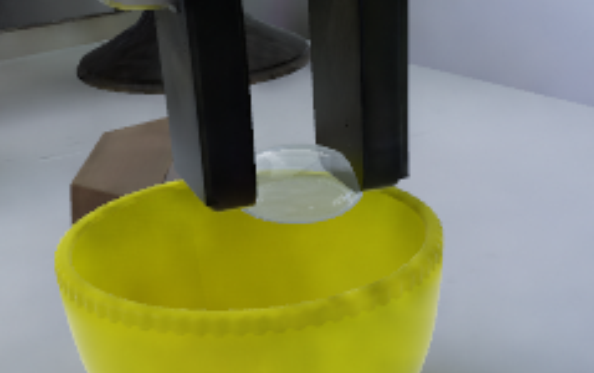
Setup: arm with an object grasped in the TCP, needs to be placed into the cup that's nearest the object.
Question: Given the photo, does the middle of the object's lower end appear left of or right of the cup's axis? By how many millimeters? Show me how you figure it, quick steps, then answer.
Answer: Lower end at (297, 200), cup at (248, 230)
Gap along the axis ≈ 3.6 mm
Pushed straight in, it lands at (298, 223)
Its miss has a component of 50.8 px right
Scale that way ≈ 6.64 px/mm
Offset = 50.8 / 6.64 = 7.7 mm
So: right, 7.7 mm
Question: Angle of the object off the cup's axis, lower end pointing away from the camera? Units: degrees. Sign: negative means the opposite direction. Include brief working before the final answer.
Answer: If it were straight, the object would be seen about 70° from end-on
It's seen about 66° from end-on
Its tail end leans 70 - 66 = 4° closer to the camera, so its lower end points farther from the camera
So: 4
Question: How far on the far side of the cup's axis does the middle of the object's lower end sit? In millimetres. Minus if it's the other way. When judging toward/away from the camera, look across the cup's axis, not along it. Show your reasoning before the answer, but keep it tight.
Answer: Lower end at (297, 200), cup at (248, 230)
Gap along the axis ≈ 3.6 mm
Pushed straight in, it lands at (298, 223)
Its miss has a component of 3.3 px farther from the camera
Scale that way ≈ 2.45 px/mm
Offset = 3.3 / 2.45 = 1.3 mm
So: 1.3
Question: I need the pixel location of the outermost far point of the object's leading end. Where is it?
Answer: (294, 175)
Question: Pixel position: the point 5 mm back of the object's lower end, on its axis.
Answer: (296, 168)
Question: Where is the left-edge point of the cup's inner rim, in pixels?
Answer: (71, 243)
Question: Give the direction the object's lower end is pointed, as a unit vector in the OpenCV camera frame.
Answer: [0.03, 0.79, 0.61]
